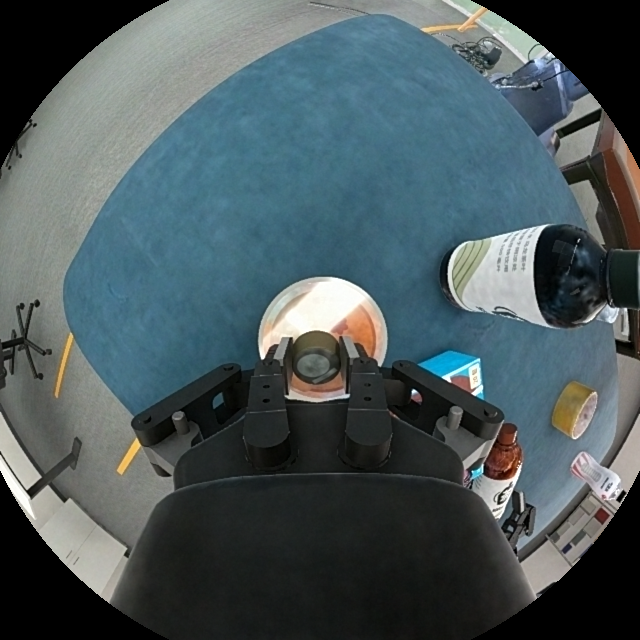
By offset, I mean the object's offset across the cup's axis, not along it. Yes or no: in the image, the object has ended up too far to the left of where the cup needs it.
Yes

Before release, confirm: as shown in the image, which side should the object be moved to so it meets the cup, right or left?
Right

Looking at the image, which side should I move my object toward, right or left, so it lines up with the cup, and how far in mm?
Right, 4.6 mm

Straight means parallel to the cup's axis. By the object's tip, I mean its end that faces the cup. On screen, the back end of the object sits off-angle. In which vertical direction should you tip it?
Up
